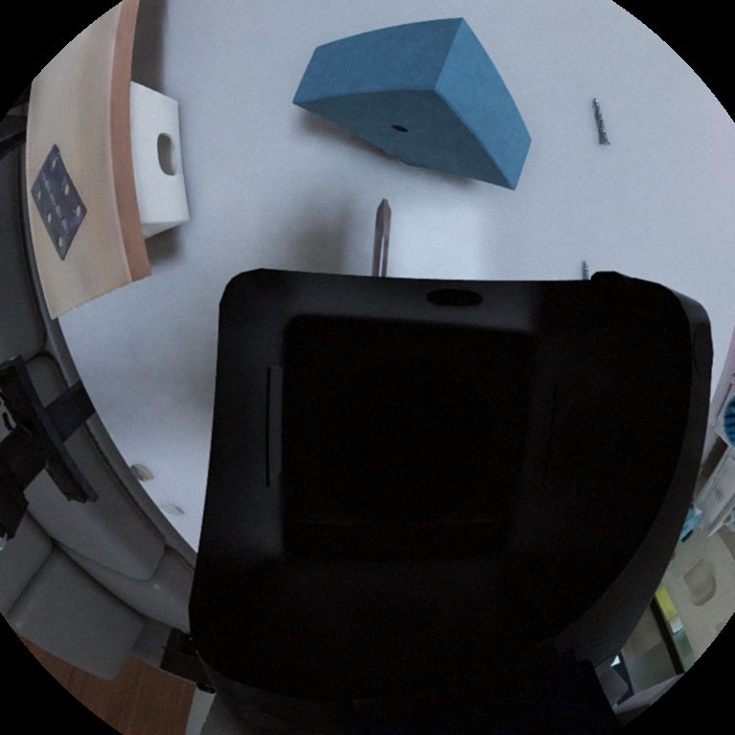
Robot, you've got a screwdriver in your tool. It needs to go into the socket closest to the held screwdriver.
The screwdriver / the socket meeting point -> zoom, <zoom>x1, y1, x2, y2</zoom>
<zoom>250, 40, 500, 290</zoom>
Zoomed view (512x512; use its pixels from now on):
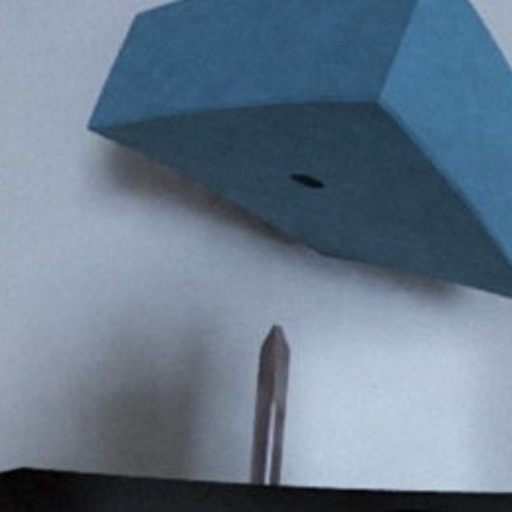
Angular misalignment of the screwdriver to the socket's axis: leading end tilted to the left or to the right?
Left
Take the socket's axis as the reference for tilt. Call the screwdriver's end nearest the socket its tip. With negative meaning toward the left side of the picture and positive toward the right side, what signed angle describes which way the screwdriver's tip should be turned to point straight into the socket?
+13.4°
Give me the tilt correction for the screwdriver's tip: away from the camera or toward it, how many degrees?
Toward the camera, 8.2°
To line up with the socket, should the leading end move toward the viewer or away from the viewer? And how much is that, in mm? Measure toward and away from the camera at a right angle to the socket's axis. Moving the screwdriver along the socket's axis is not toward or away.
Away, 4.5 mm
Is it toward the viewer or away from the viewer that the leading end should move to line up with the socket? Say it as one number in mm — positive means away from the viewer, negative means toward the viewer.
4.5
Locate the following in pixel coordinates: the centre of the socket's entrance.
[307, 181]
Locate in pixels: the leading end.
[277, 325]
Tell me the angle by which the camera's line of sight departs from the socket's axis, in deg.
70.9°
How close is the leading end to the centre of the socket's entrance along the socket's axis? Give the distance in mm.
27.3 mm
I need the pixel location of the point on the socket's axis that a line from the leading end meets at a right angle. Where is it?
[256, 321]
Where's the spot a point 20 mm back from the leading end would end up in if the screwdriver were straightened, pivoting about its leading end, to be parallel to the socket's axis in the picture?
[238, 438]
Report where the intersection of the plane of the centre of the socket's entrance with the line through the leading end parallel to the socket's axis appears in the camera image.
[329, 179]
